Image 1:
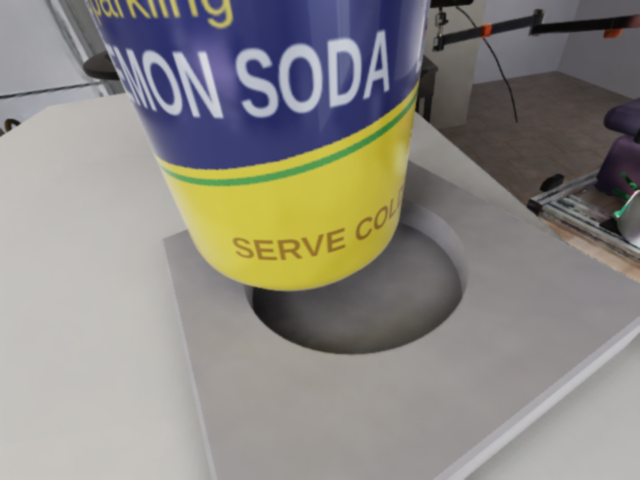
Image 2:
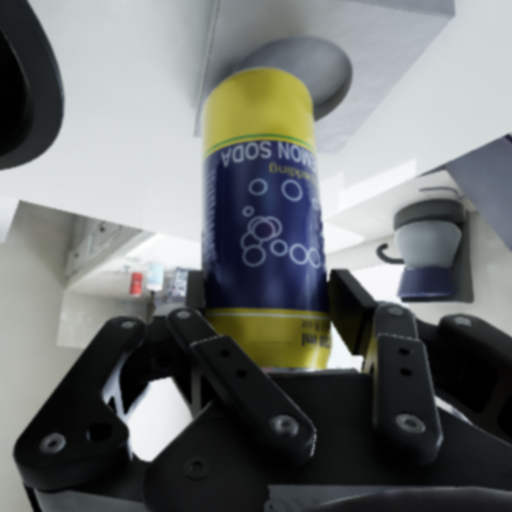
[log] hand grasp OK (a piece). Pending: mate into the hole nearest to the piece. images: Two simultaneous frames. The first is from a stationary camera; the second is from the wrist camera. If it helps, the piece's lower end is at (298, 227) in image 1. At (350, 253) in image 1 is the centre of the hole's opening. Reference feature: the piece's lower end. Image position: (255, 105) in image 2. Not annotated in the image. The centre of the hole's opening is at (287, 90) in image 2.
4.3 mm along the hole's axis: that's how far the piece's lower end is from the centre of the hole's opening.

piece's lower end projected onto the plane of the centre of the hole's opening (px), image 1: (300, 237)
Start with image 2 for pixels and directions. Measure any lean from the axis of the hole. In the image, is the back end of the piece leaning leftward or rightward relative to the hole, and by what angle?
Rightward, 4°
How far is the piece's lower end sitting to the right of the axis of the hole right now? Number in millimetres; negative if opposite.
-16.9
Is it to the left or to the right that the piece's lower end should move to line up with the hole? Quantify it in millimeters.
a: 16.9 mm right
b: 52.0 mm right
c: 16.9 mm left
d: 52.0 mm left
a
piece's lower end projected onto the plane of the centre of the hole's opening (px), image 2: (255, 98)
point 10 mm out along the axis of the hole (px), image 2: (287, 106)
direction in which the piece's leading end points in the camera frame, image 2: [0.01, -0.97, 0.24]
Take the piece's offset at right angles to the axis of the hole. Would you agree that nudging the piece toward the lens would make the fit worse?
No
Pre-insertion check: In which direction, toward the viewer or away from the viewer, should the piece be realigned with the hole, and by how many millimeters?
Toward the viewer, 4.1 mm
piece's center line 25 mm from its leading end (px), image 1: (288, 152)
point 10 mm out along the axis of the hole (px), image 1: (348, 226)
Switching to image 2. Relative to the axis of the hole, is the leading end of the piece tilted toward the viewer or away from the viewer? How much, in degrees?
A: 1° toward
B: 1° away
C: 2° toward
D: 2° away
D
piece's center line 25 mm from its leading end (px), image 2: (256, 145)
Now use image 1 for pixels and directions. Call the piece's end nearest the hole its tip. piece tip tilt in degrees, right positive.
-4
